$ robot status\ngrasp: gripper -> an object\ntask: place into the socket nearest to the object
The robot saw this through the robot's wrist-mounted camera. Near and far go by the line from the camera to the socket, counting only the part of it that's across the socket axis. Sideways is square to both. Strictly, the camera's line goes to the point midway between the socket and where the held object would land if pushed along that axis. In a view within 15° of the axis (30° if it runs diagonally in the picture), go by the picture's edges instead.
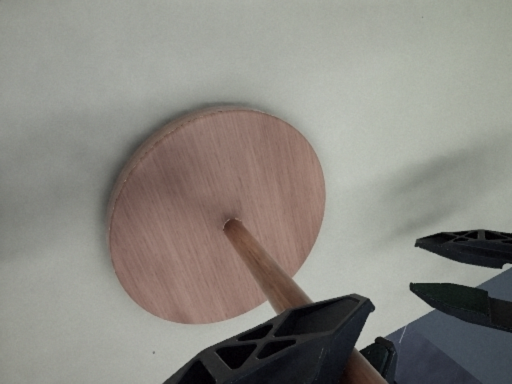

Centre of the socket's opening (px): [232, 227]
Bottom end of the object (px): [232, 228]
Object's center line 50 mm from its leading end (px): [251, 252]
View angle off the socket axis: 36.8°
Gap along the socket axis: 3 mm

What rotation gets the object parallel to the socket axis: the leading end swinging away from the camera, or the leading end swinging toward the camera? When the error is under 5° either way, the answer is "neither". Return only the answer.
Toward

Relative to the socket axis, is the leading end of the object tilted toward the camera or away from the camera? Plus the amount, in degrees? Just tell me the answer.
Away, 19.8°

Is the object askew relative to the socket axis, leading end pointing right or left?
Right
